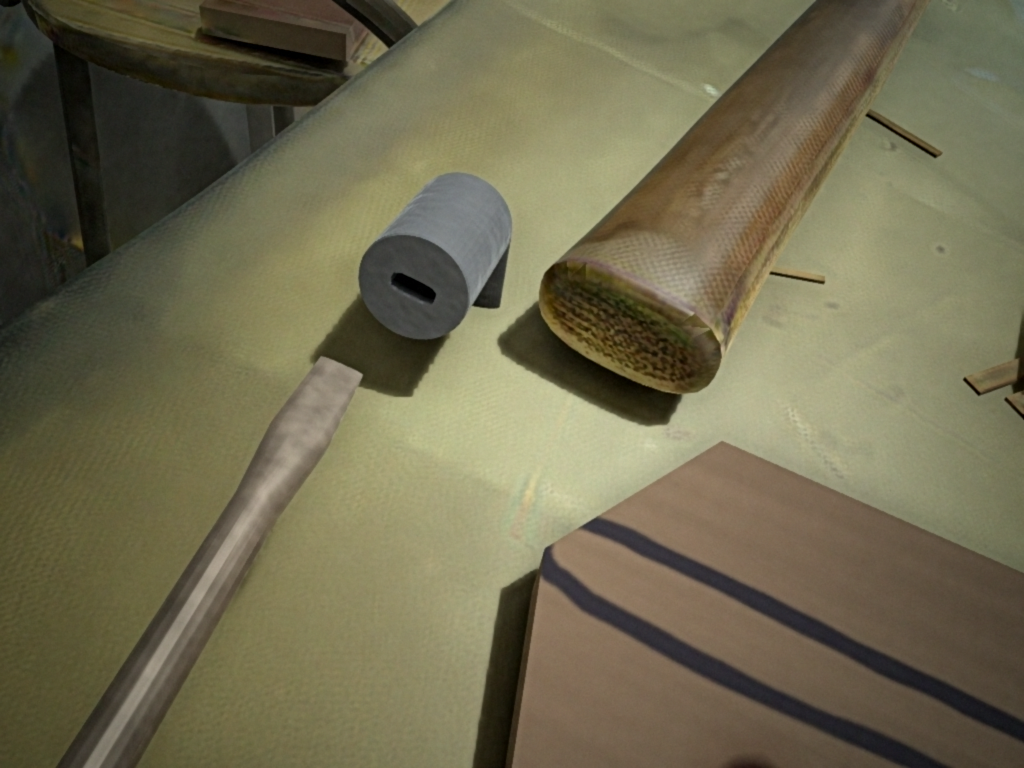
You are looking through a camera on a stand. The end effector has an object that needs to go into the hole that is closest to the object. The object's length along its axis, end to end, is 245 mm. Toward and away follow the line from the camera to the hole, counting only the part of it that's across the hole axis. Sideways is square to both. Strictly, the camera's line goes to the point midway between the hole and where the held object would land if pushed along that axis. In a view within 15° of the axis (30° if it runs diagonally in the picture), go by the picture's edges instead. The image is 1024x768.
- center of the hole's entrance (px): (412, 288)
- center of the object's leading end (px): (341, 367)
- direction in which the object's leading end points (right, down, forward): [0.17, -0.53, 0.83]
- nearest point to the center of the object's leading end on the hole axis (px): (342, 383)
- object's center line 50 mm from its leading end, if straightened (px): (154, 610)
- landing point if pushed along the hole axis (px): (412, 275)
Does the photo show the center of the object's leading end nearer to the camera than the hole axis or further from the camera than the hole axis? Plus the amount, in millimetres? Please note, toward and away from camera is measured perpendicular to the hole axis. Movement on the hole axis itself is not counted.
nearer, 2.2 mm
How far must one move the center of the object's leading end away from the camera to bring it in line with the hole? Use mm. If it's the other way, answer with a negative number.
+2.2
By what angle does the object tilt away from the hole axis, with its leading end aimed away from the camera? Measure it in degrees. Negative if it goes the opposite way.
+2.6
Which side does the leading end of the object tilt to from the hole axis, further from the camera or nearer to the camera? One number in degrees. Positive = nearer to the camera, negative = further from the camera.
-2.6
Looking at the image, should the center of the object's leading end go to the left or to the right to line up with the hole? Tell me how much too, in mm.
right, 1.5 mm
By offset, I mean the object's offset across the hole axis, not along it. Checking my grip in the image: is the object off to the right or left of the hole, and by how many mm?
Left, 1.5 mm
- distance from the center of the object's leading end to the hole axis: 2.7 mm
